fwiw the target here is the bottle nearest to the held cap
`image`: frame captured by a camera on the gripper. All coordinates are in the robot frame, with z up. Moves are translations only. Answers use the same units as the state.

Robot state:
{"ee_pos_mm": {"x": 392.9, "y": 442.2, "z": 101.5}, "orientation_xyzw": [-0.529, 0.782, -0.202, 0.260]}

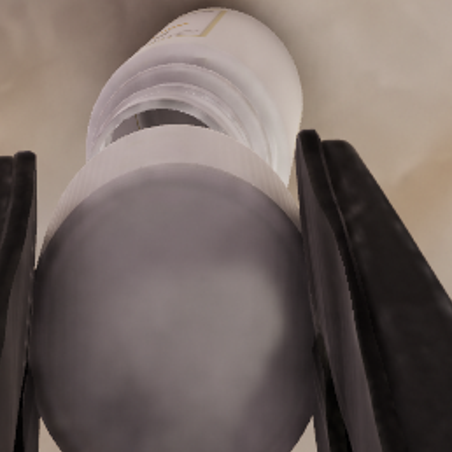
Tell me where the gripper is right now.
{"x": 392.9, "y": 442.2, "z": 101.5}
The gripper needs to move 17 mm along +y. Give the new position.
{"x": 392.9, "y": 459.2, "z": 101.5}
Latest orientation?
[-0.529, 0.782, -0.202, 0.260]
